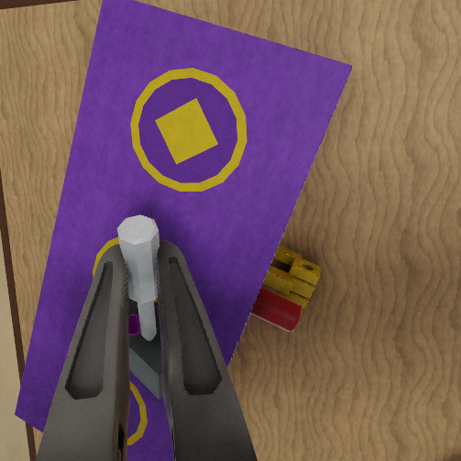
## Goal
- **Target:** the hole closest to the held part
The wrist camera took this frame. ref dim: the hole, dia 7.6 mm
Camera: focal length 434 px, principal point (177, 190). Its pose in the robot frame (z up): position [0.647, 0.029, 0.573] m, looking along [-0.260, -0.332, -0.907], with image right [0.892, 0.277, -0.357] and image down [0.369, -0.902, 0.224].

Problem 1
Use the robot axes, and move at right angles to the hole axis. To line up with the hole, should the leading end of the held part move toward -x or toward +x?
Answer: -x
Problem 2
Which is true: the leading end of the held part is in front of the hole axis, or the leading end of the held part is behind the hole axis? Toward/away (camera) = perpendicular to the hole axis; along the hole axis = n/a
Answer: In front
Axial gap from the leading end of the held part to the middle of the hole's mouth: 0.5 mm
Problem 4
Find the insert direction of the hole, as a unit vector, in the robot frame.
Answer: [0.00, -0.83, -0.56]
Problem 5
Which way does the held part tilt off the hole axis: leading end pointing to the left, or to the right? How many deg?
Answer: 0.7° right
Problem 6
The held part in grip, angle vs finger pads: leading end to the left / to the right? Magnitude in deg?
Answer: 0.5° left
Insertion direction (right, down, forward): [-0.03, 0.62, 0.79]
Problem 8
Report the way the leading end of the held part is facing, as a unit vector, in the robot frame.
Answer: [0.13, -0.90, -0.42]
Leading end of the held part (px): (149, 337)
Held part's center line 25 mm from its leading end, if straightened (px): (147, 312)
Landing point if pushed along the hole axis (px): (149, 338)
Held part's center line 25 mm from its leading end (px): (145, 300)
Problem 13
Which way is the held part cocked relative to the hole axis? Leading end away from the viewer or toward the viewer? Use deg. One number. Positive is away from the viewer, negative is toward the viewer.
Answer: -11.6
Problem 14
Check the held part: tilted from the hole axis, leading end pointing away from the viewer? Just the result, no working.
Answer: No
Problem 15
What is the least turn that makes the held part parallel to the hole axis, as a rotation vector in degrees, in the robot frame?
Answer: [9, 4, -6]
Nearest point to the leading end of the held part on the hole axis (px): (133, 324)
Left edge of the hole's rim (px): (123, 326)
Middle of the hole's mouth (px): (133, 324)
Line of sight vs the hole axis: 21.4°
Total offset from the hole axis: 8.8 mm
